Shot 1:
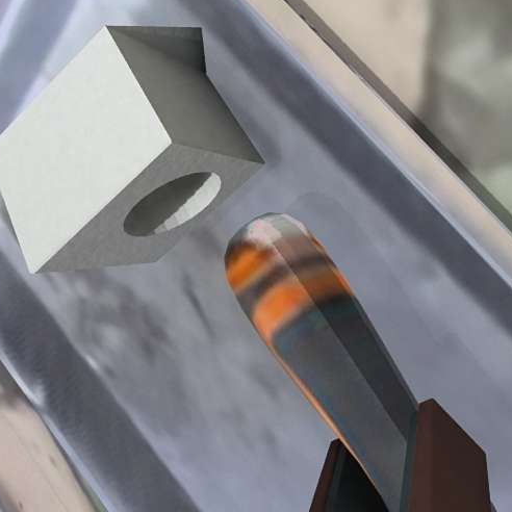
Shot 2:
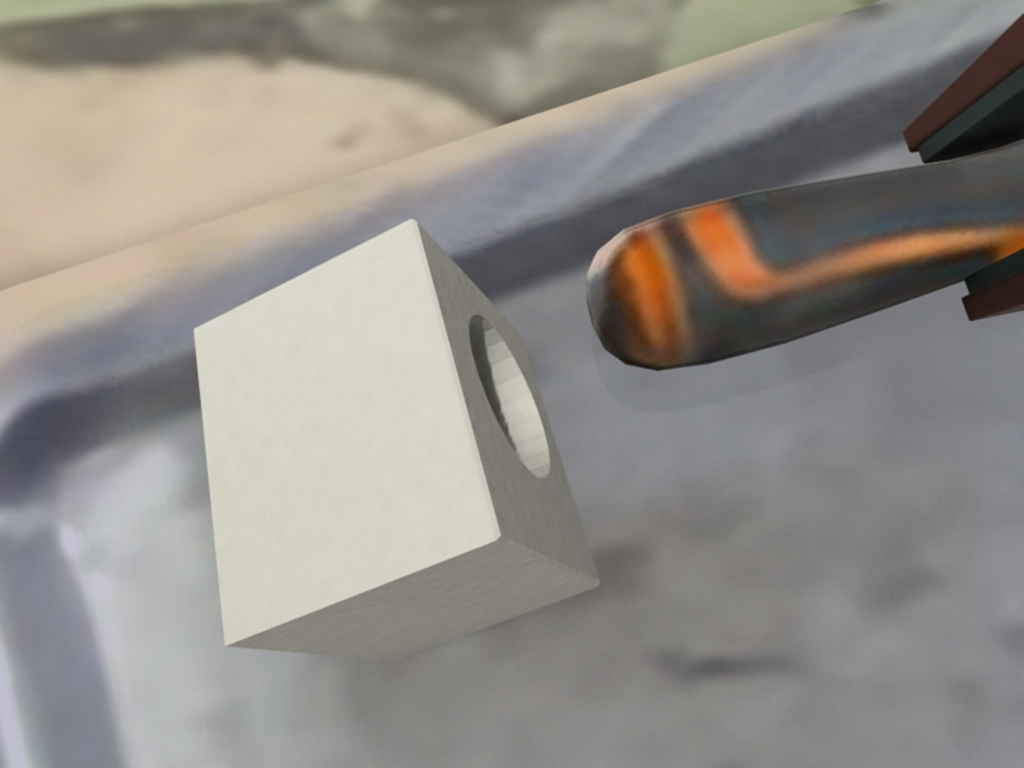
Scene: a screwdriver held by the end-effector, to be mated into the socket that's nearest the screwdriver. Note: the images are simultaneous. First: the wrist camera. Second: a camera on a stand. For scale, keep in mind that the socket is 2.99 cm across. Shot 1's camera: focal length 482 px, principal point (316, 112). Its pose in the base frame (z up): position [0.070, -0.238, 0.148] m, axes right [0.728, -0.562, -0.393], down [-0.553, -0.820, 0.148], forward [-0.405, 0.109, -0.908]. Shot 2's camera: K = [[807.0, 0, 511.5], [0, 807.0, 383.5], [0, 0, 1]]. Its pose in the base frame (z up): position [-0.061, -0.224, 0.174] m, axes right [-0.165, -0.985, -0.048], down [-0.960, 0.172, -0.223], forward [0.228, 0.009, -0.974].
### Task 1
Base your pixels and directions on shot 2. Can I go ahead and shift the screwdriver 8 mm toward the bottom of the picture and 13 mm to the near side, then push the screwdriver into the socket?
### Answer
Not yet. Tilt the screwdriver's rear end 9.6 deg toward the top of the picture and 10.9 deg to the near side, pivoting on its leading end. Then make that move, and slide it straight in.
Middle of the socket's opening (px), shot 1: (174, 205)
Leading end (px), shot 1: (246, 224)
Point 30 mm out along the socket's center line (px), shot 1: (223, 295)
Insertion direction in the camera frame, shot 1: [-0.55, -0.72, 0.42]
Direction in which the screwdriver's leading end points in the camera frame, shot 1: [-0.59, -0.79, 0.18]
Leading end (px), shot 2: (590, 313)
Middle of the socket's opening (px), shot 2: (511, 395)
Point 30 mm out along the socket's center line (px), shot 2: (677, 323)
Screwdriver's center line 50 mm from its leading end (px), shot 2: (864, 243)
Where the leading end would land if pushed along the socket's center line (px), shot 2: (509, 349)
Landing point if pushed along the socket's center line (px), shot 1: (220, 179)
